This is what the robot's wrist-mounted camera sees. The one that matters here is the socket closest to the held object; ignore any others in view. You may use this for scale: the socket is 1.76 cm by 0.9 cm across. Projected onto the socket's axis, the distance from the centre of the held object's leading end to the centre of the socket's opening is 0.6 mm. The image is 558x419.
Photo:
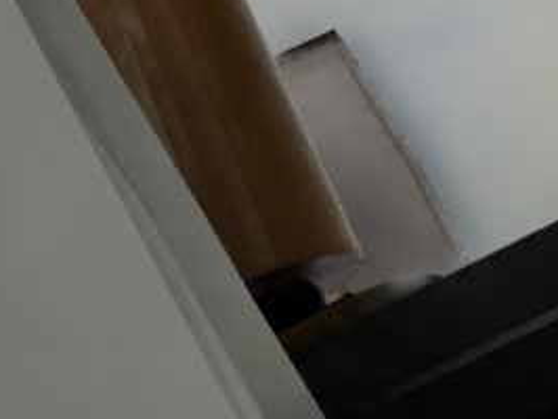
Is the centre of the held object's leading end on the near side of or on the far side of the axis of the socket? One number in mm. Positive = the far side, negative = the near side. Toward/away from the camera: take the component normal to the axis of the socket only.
-2

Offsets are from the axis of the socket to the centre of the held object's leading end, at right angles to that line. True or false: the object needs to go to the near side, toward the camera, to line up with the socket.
False

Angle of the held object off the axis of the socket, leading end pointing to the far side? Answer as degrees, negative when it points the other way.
-3

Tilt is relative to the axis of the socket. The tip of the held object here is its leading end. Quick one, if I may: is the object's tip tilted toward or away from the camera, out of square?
Toward

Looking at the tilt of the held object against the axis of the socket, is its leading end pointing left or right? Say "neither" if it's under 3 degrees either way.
neither

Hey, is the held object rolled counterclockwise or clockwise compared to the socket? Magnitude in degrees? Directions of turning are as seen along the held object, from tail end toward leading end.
Counterclockwise, 11 degrees
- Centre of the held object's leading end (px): (272, 303)
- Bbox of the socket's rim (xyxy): [166, 277, 318, 347]
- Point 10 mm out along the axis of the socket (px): (276, 394)
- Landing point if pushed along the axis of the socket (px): (270, 298)
